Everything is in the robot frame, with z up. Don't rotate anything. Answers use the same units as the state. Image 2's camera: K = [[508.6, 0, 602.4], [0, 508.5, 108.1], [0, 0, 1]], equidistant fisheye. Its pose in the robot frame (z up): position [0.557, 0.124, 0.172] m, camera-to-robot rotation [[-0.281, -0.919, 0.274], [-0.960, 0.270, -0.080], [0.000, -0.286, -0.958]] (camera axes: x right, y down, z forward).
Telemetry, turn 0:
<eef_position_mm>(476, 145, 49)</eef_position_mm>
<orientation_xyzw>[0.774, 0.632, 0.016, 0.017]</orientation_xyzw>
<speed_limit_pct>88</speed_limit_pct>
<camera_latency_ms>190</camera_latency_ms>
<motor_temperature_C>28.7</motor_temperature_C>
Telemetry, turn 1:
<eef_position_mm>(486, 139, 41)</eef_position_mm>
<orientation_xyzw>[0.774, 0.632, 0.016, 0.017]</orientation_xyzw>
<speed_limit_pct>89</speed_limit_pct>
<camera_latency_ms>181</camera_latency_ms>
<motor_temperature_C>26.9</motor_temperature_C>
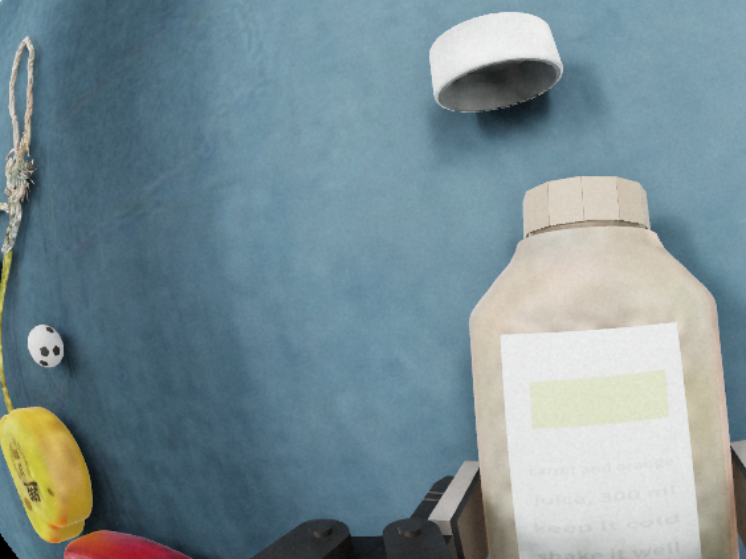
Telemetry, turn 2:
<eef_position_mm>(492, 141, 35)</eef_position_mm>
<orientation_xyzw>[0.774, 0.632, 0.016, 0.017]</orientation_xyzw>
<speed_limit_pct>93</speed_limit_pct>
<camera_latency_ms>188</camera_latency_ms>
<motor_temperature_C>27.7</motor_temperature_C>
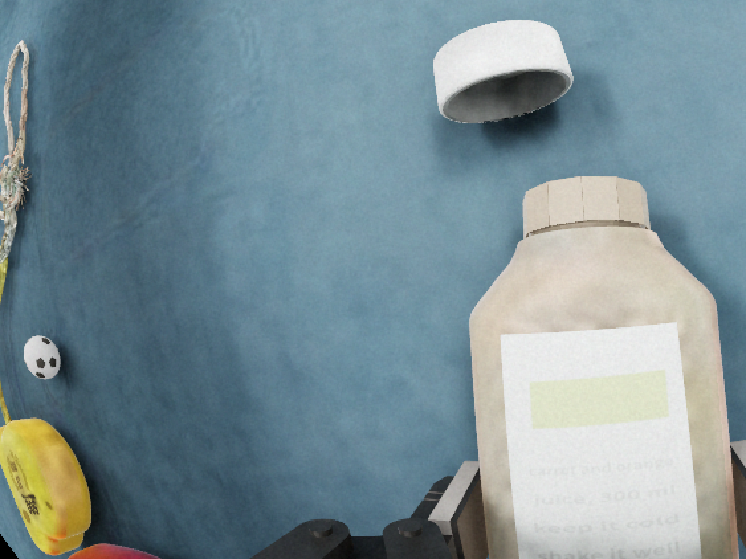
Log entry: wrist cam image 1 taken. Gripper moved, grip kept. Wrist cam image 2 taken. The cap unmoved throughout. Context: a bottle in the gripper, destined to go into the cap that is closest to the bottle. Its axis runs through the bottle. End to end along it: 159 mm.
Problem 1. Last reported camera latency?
188 ms
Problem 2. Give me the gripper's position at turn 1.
(486, 139, 41)
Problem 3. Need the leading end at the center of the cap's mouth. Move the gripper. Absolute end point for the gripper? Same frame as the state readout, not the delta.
(527, 155, 38)
